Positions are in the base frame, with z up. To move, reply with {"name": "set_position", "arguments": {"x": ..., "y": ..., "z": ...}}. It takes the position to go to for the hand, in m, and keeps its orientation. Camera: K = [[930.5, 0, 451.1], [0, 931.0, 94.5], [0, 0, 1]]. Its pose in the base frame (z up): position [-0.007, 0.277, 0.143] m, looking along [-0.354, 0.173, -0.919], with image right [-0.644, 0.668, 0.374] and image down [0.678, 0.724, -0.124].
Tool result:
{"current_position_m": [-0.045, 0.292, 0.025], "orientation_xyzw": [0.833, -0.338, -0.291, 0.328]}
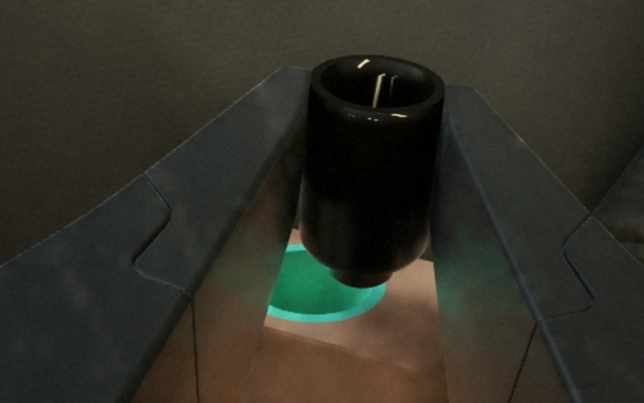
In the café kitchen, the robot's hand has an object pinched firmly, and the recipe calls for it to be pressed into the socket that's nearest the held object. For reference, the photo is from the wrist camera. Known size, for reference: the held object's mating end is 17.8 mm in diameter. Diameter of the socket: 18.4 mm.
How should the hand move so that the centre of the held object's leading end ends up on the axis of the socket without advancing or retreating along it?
{"name": "set_position", "arguments": {"x": -0.045, "y": 0.286, "z": 0.017}}
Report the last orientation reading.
[0.833, -0.338, -0.291, 0.328]
